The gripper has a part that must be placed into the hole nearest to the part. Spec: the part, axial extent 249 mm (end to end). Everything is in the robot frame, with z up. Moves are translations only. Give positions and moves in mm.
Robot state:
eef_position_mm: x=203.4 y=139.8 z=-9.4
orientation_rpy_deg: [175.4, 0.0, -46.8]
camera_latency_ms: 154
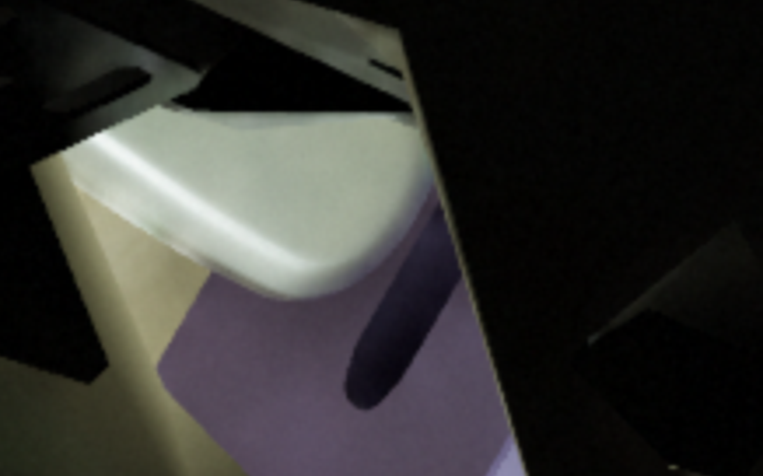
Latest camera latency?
154 ms
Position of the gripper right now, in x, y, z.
x=203.4 y=139.8 z=-9.4
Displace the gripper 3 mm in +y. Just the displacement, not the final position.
x=0.0 y=3.0 z=0.0
